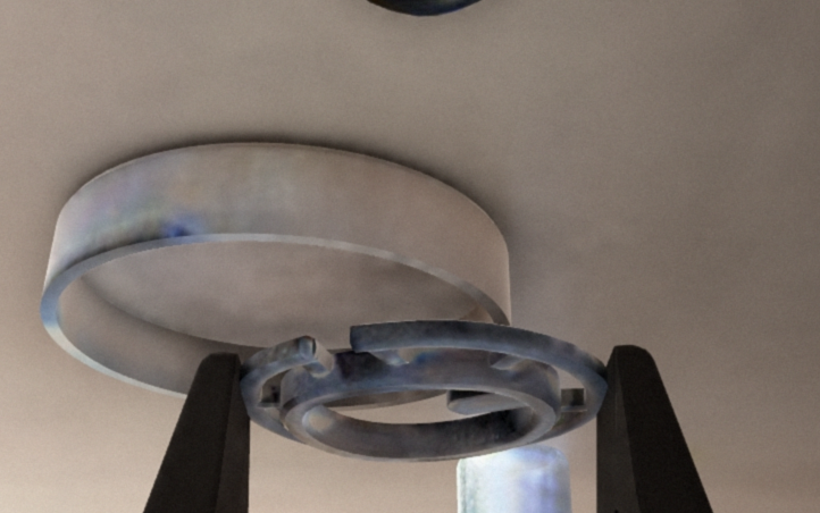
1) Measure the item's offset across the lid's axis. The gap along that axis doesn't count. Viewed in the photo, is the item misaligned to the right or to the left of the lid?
Right
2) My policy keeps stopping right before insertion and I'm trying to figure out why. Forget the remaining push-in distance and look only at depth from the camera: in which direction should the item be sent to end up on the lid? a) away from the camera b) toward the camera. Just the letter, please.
b
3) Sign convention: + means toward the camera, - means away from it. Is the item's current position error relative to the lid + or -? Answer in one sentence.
The error is -.
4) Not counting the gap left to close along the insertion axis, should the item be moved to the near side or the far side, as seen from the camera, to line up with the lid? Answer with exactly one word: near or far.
near
